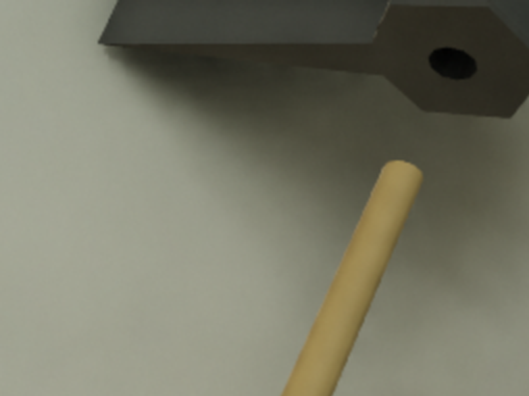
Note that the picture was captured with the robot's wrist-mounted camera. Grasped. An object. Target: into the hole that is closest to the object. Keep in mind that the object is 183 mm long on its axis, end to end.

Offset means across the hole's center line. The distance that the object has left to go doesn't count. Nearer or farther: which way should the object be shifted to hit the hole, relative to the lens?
Farther
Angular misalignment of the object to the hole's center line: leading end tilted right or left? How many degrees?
0°
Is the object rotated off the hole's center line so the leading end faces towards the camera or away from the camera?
Away
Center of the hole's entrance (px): [452, 63]
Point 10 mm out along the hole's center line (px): [418, 141]
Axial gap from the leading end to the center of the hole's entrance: 16 mm
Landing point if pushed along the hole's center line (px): [461, 42]
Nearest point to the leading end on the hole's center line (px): [396, 191]
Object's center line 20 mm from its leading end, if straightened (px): [328, 341]
